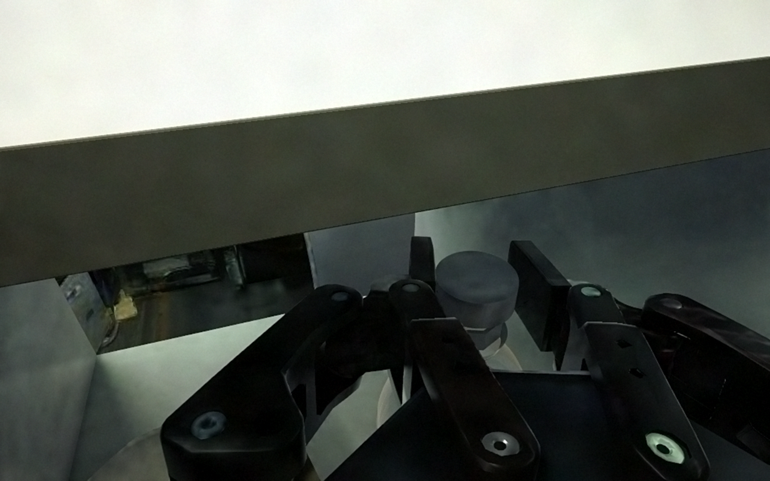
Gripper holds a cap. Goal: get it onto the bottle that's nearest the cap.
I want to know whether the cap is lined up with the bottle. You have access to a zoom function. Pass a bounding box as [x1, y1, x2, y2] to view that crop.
[410, 230, 550, 370]
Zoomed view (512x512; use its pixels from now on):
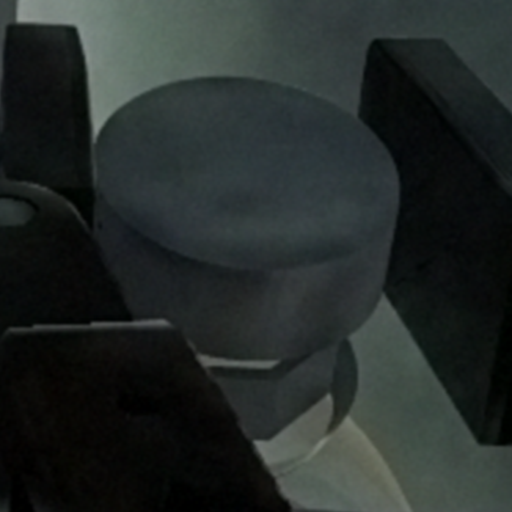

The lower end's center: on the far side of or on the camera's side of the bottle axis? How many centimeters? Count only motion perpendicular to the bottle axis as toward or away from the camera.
Far side, 0.41 cm

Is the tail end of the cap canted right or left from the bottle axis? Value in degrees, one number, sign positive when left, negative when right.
0

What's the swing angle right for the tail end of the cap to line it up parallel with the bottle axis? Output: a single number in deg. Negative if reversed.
0

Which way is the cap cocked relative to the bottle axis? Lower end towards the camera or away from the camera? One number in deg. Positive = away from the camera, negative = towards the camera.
0

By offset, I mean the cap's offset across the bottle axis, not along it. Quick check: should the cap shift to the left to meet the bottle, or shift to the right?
It should shift to the left.

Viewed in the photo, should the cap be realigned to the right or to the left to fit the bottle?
Left

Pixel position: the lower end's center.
(232, 256)

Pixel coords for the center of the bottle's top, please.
(219, 294)

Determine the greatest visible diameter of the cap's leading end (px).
302 px

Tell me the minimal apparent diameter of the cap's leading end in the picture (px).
197 px

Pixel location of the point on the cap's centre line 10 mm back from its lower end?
(243, 173)

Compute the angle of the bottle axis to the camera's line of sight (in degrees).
47°

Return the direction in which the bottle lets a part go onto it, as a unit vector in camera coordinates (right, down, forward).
[0.01, 0.82, 0.58]

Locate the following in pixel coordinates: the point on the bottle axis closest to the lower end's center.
(220, 284)

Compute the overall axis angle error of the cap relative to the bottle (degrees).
0°
